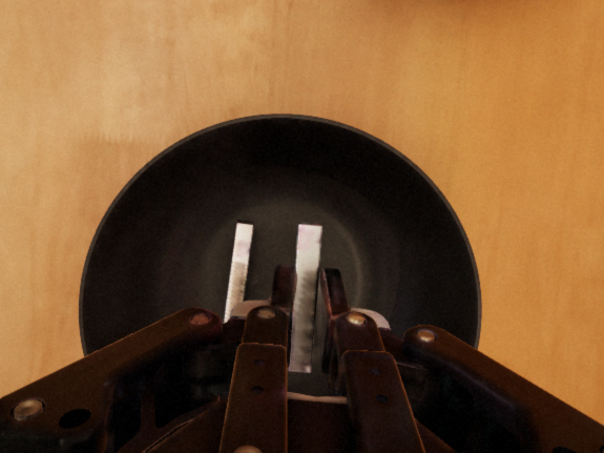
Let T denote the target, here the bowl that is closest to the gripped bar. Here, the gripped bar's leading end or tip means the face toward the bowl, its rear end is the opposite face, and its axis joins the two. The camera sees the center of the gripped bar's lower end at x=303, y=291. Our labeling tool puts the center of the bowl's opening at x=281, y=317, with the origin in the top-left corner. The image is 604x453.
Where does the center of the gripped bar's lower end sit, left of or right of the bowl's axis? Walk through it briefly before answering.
Leading end at x=303, y=291, bowl at x=281, y=317
Gap along the axis ≈ 5.8 mm
Pushed straight in, it lands at x=303, y=288
Its miss has a component of 25.3 px right
Scale that way ≈ 2.37 px/mm
Offset = 25.3 / 2.37 = 10.7 mm
Answer: Right
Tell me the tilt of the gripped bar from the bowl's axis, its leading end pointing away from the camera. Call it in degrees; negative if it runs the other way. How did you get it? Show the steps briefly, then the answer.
Leading end at x=303, y=291
10 mm back along its center line: x=305, y=297
If it were straight, that would be at x=305, y=299
The difference has a component of 1.9 px towards the camera
At about 2.52 px/mm, that's 1.9 / 2.52 = 0.8 mm
Its rear end leans asin(0.8 / 10) = 5° that way, so its leading end points away from the camera
Answer: 5
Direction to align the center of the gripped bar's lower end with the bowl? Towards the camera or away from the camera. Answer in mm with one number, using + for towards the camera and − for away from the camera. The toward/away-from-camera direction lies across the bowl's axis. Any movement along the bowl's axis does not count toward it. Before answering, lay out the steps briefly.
Leading end at x=303, y=291, bowl at x=281, y=317
Gap along the axis ≈ 5.8 mm
Pushed straight in, it lands at x=303, y=288
Its miss has a component of 26.0 px towards the camera
Scale that way ≈ 2.32 px/mm
Offset = 26.0 / 2.32 = 11.2 mm
Answer: -11.2
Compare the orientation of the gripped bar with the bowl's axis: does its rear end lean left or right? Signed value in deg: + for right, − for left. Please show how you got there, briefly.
Leading end at x=303, y=291
10 mm back along its center line: x=305, y=297
If it were straight, that would be at x=305, y=299
The difference has a component of 0.5 px left
At about 2.58 px/mm, that's 0.5 / 2.58 = 0.2 mm
Its rear end leans asin(0.2 / 10) = 1° that way, so its leading end points right
Answer: -1
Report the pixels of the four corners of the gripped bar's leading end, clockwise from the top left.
x=297, y=221, x=320, y=223, x=310, y=362, x=287, y=360
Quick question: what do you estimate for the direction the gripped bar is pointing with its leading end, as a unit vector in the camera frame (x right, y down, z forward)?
[0.01, -0.02, 1.00]
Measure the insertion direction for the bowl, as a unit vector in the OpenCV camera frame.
[-0.02, -0.09, 1.00]
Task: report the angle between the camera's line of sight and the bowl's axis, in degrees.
19°
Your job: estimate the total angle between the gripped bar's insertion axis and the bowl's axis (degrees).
4°
